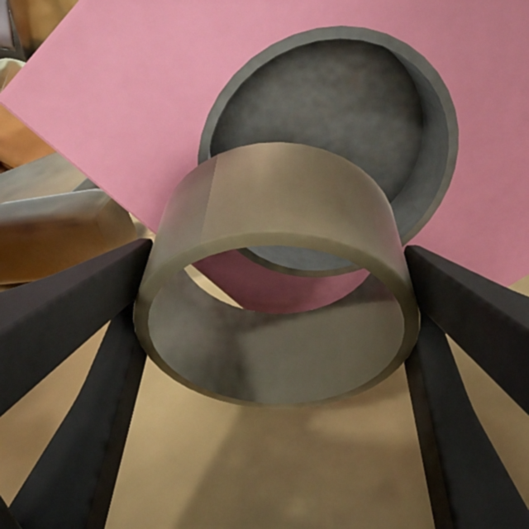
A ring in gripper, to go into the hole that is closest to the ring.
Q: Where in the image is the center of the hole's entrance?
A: (328, 171)
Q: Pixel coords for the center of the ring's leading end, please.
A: (277, 245)
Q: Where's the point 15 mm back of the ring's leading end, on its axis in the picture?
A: (276, 291)
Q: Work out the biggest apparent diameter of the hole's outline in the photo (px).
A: 250
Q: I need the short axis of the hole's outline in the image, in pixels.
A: 222
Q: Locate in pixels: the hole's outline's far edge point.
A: (353, 264)
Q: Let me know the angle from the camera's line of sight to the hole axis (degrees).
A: 25.4
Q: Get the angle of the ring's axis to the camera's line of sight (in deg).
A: 41.6
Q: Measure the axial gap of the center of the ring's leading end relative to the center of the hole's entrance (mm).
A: 8.7
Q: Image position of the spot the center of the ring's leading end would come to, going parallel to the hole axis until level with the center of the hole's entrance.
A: (273, 227)
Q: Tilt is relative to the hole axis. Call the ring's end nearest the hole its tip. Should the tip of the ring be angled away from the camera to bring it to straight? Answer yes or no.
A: yes
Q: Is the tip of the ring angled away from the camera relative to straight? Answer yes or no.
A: no
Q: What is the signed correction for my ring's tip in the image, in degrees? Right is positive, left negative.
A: -9.1°
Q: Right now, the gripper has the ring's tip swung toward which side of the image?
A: Right
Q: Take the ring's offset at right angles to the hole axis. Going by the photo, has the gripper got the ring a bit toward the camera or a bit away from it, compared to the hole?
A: A bit away from the camera, 10.2 mm.
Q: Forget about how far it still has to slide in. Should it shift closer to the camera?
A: Yes
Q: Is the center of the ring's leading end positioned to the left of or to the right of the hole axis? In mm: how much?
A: 17.2 mm left
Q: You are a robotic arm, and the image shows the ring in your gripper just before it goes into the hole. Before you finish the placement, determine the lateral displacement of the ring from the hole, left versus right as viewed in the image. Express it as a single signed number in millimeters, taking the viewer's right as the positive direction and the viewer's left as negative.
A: -17.2 mm
